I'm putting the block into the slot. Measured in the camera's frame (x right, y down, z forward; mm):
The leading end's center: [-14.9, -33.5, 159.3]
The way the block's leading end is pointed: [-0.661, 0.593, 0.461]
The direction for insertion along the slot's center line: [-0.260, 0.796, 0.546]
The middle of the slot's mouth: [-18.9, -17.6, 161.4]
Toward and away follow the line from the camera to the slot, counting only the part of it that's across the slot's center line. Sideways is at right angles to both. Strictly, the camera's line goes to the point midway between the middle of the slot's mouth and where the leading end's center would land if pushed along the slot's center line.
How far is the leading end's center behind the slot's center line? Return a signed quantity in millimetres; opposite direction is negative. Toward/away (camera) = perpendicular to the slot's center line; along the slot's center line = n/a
+7.3

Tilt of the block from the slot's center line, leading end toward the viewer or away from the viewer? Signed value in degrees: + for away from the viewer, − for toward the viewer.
+3

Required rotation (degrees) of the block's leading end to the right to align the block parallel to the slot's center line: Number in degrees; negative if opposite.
+26
